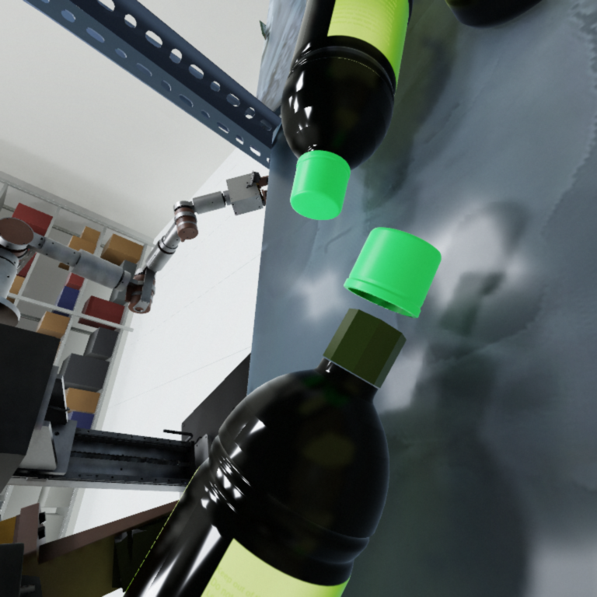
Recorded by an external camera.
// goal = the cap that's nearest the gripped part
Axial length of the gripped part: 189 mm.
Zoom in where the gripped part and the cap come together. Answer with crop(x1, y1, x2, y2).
crop(230, 250, 520, 540)
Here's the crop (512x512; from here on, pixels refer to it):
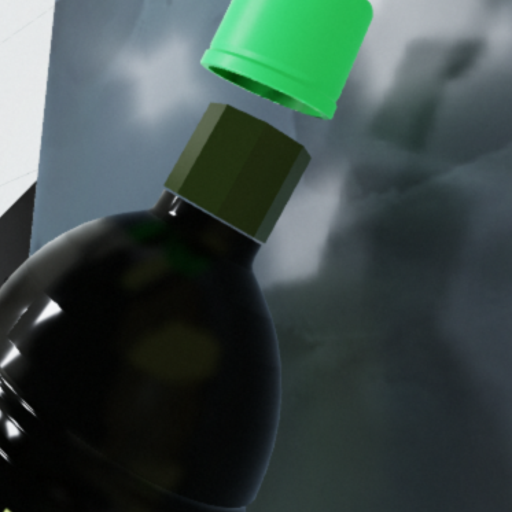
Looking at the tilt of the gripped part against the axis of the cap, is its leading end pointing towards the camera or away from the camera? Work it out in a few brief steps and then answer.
If it were straight, the gripped part would be seen about 88° from end-on
It's seen about 81° from end-on
Its tail end leans 88 - 81 = 7° towards the camera, so its leading end points away from the camera
Final answer: Away
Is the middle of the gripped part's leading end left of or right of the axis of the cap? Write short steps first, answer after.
Leading end at [260, 129], cap at [263, 91]
Gap along the axis ≈ 7.7 mm
Pushed straight in, it lands at [274, 97]
Its miss has a component of 13.0 px right
Scale that way ≈ 4.65 px/mm
Offset = 13.0 / 4.65 = 2.8 mm
Final answer: Right
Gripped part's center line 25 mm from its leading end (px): [206, 228]
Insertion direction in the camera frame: [0.42, -0.91, 0.02]
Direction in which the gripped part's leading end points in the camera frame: [0.50, -0.86, 0.11]
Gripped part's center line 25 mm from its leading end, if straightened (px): [213, 231]
